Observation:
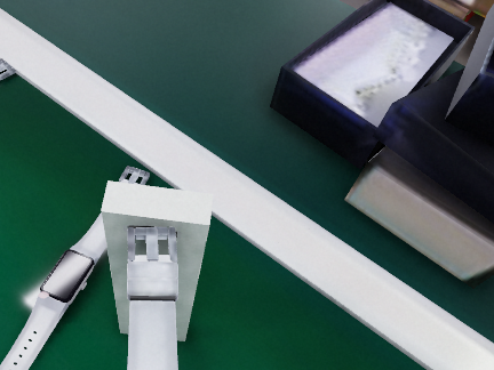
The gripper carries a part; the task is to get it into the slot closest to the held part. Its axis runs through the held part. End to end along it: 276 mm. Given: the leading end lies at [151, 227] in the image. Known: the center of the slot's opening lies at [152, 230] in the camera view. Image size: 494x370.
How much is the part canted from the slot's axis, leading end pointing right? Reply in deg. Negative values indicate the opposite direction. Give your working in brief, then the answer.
Leading end at [151, 227]
50 mm back along its center line: [150, 331]
If it were straight, that would be at [134, 330]
The difference has a component of 16.0 px right
At about 2.62 px/mm, that's 16.0 / 2.62 = 6.1 mm
Its back end leans asin(6.1 / 50) = 7° that way, so its leading end points left
=> -7
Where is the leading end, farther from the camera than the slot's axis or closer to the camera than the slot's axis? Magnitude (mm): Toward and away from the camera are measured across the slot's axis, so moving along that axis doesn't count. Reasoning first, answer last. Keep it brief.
Leading end at [151, 227], slot at [152, 230]
Gap along the axis ≈ 1.9 mm
Pushed straight in, it lands at [152, 224]
Its miss has a component of 6.3 px closer to the camera
Scale that way ≈ 1.76 px/mm
Offset = 6.3 / 1.76 = 3.6 mm
=> 3.6 mm closer
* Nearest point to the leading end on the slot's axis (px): [151, 233]
